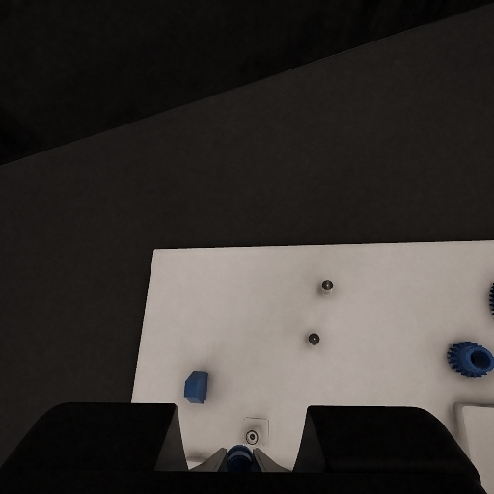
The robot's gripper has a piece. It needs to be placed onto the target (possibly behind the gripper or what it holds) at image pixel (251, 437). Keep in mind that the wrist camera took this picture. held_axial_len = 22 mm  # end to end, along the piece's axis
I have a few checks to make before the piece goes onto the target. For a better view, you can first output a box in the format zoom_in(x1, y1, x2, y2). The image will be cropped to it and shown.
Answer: zoom_in(210, 384, 320, 494)
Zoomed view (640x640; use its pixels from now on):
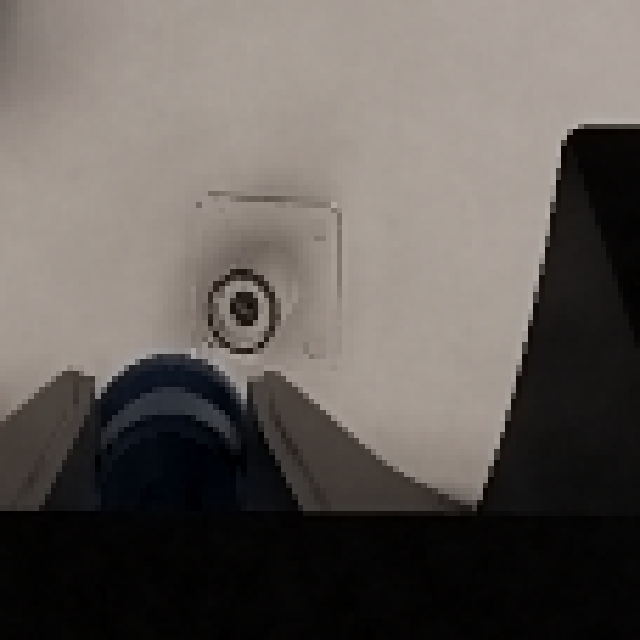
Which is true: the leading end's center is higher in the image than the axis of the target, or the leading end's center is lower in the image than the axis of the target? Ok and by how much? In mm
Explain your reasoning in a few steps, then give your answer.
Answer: Leading end at (170, 454), target at (241, 312)
Gap along the axis ≈ 63.3 mm
Pushed straight on, it lands at (295, 280)
Its miss has a component of 35.0 px toward the top of the picture
Scale that way ≈ 10.06 px/mm
Offset = 35.0 / 10.06 = 3.5 mm
So: Higher, 3.5 mm
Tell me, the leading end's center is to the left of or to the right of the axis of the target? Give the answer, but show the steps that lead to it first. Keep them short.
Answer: Leading end at (170, 454), target at (241, 312)
Gap along the axis ≈ 63.3 mm
Pushed straight on, it lands at (295, 280)
Its miss has a component of 54.7 px right
Scale that way ≈ 8.67 px/mm
Offset = 54.7 / 8.67 = 6.3 mm
So: Right
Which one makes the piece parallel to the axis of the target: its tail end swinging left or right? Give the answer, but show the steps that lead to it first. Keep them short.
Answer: Leading end at (170, 454)
10 mm back along its center line: (169, 495)
If it were straight, that would be at (140, 494)
The difference has a component of 27.5 px right
At about 12.78 px/mm, that's 27.5 / 12.78 = 2.2 mm
Its tail end leans asin(2.2 / 10) = 13° that way, so its leading end points left
So: Left
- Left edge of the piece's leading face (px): (81, 454)
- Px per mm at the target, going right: 8.6
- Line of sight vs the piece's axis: 15 deg
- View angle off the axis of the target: 16 deg
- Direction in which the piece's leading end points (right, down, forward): [-0.01, 0.34, 0.94]
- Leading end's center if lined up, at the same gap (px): (94, 499)
